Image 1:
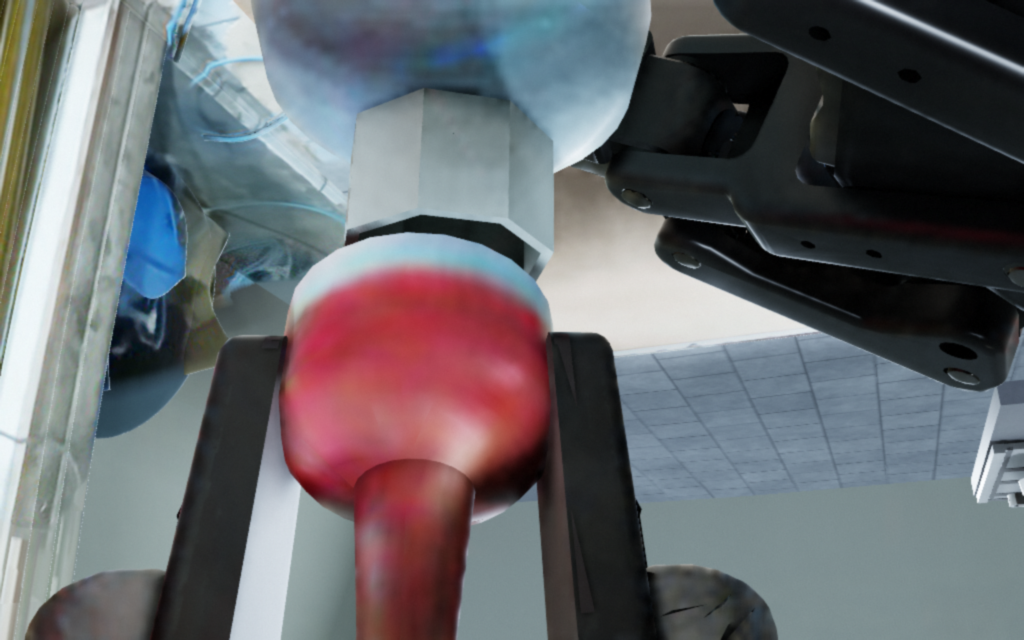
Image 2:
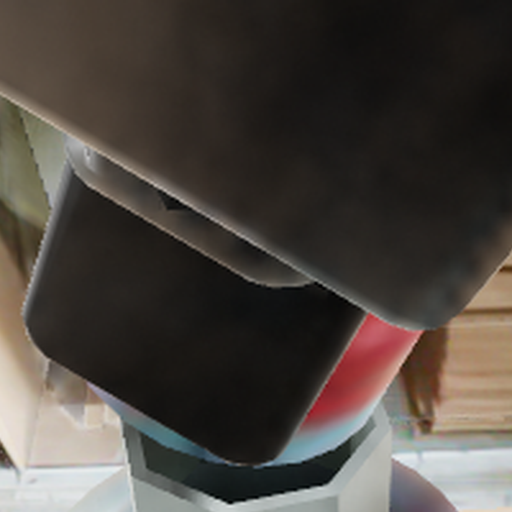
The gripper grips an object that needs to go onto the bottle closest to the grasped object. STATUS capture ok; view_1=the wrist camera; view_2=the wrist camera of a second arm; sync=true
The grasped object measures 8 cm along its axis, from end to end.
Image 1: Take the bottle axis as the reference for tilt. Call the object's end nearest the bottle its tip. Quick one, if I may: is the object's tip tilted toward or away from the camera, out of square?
Away
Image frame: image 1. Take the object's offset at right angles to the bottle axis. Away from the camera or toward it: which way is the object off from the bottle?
away
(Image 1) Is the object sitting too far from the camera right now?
Yes
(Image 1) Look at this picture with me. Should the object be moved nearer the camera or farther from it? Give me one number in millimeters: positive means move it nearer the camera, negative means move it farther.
+2.8 mm
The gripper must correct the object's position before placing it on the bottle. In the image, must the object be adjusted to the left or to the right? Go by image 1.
To the right
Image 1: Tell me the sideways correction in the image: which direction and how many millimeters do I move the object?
Right, 2.4 mm
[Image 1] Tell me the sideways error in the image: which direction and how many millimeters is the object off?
Left, 2.4 mm
